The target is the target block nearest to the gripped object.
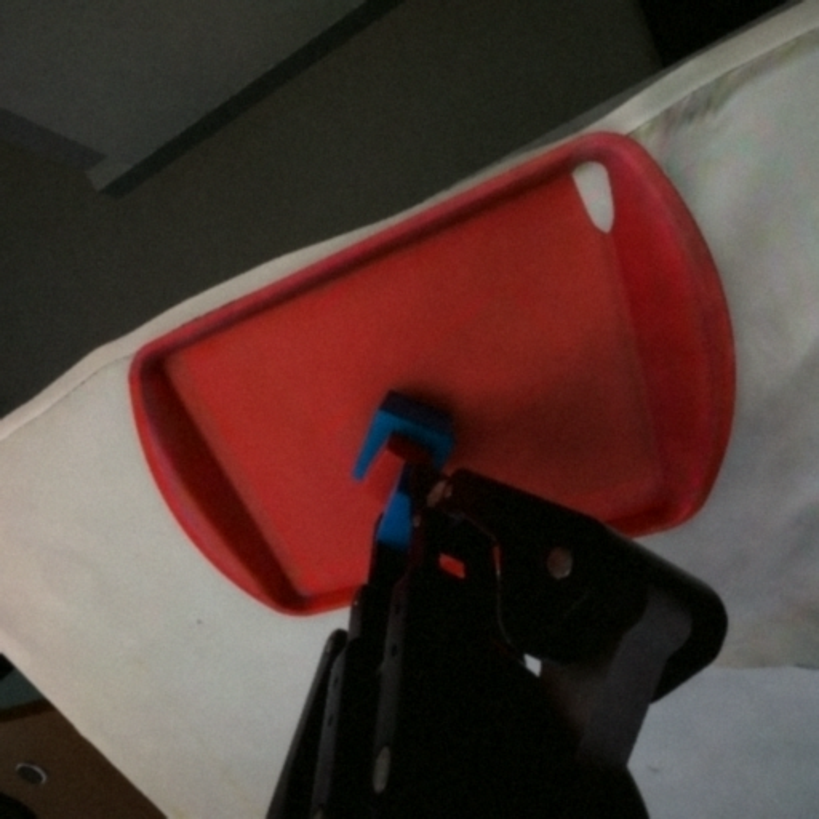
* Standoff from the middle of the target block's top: 3.0 mm
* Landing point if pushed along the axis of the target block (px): [421, 491]
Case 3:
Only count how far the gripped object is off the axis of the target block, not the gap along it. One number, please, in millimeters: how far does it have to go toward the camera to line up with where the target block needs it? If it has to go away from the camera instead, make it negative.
+1.5 mm
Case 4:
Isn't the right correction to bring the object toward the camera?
Yes
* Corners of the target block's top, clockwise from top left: [386, 447], [434, 477], [403, 517], [357, 489]
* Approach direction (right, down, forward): [0.09, -0.30, 0.95]
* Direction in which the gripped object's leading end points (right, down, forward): [0.11, -0.29, 0.95]
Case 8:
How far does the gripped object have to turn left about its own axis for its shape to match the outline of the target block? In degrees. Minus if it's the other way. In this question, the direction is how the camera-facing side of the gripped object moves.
-11
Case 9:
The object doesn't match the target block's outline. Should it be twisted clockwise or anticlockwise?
clockwise
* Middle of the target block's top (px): [395, 483]
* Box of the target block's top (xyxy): [357, 447, 434, 517]
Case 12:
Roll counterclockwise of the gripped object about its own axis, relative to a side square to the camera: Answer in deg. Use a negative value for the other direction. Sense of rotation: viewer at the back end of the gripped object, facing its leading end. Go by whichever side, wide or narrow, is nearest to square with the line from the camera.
-15
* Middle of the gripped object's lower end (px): [421, 494]
